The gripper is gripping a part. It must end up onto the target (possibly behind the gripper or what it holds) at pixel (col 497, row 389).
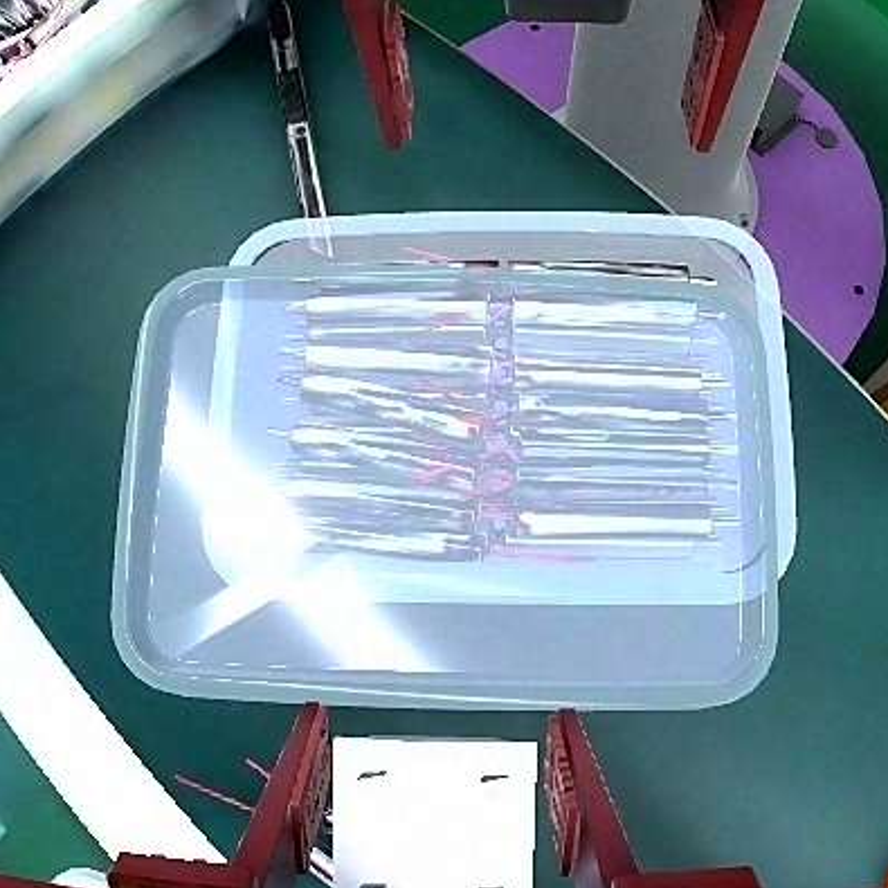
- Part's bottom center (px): (449, 481)
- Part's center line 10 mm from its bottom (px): (449, 473)
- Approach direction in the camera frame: [0.06, 0.12, 0.99]
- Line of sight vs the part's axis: 12 deg
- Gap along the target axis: 0.0126 m
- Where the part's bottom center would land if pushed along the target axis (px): (453, 489)
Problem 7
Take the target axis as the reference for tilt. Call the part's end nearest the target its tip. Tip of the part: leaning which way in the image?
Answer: Left
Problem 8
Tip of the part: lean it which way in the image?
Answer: Right
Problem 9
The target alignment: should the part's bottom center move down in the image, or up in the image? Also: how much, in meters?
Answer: Up, 0.0295 m
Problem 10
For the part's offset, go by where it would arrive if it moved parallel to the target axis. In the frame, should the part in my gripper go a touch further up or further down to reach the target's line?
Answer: up
